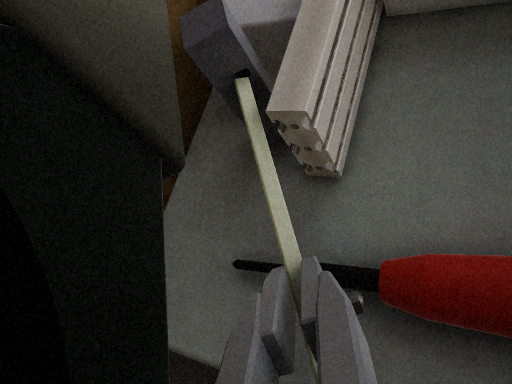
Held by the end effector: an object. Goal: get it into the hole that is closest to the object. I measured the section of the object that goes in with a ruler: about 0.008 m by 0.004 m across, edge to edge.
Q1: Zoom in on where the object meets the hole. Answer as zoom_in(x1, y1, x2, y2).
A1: zoom_in(200, 30, 300, 130)
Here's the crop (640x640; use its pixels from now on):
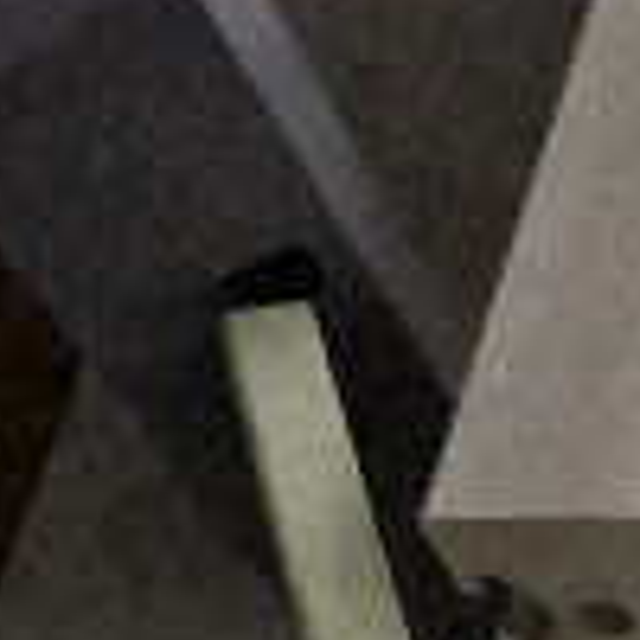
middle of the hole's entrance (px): x=265, y=291
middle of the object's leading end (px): x=264, y=318
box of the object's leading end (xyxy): [219, 295, 310, 341]
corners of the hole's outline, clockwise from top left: x=196, y=294, x=301, y=239, x=333, y=288, x=229, y=341
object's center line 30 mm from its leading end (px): x=342, y=592
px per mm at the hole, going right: 11.5
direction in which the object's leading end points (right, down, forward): [-0.23, -0.87, 0.44]
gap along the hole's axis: 2.3 mm
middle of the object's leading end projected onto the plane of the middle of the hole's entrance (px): x=260, y=300
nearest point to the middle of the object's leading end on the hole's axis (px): x=269, y=308

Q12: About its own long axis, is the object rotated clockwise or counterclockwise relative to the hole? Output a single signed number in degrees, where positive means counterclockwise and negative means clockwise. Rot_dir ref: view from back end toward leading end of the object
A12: -27

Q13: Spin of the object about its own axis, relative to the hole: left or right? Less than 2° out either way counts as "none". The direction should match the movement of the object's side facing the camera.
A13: right

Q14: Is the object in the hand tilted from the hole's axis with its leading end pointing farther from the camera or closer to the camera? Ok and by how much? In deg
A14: closer, 6°

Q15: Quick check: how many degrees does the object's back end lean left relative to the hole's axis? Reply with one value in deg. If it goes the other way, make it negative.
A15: -1

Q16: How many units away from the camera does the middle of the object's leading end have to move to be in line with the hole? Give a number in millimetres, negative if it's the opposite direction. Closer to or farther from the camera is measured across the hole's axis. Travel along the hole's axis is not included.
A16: -0.9

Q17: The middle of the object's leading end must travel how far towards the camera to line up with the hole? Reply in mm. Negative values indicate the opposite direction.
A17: 0.9

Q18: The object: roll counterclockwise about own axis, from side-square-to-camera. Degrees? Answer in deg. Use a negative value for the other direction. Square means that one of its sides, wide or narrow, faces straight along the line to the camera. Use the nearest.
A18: -13
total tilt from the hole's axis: 6°
